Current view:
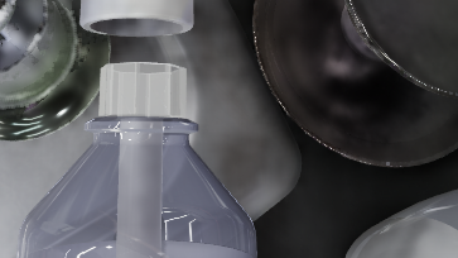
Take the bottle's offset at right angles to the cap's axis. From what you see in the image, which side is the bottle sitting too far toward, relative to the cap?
The right

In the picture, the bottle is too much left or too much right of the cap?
Too much right

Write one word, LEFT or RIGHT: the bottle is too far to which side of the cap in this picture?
RIGHT

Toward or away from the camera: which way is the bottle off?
Away from the camera
